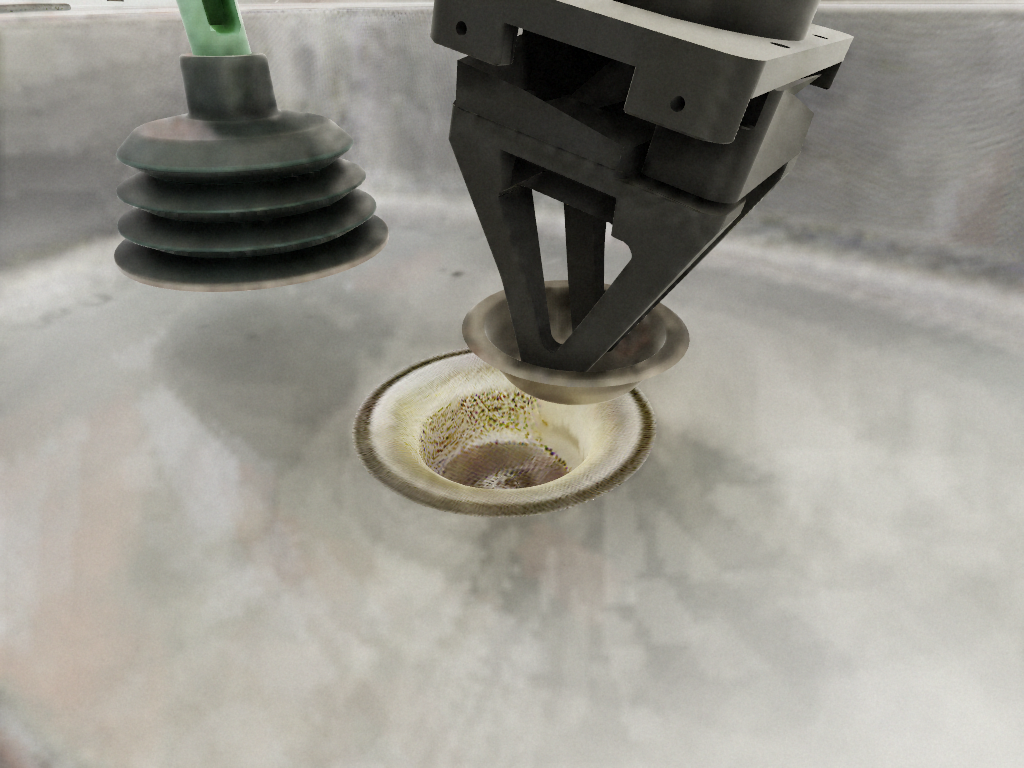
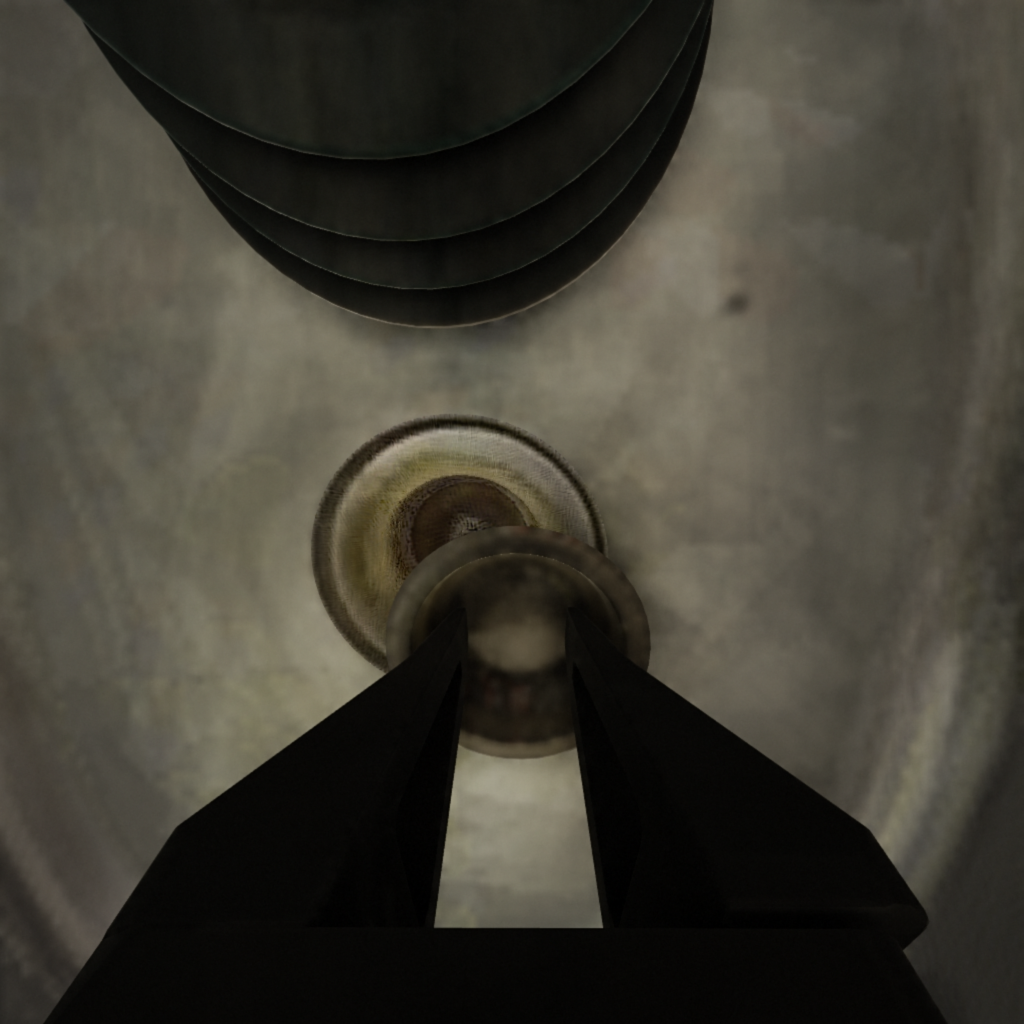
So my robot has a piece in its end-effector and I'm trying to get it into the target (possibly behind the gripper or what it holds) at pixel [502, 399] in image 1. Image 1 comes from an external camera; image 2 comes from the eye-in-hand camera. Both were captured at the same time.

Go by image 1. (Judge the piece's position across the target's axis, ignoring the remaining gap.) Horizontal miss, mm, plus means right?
21.8 mm
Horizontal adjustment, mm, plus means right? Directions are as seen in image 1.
-21.8 mm
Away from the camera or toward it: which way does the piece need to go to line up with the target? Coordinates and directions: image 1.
toward
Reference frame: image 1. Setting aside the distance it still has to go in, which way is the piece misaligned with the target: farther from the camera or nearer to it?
Farther
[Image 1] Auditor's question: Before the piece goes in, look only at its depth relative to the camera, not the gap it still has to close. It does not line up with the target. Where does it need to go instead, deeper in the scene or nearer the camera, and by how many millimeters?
Nearer the camera, 11.6 mm
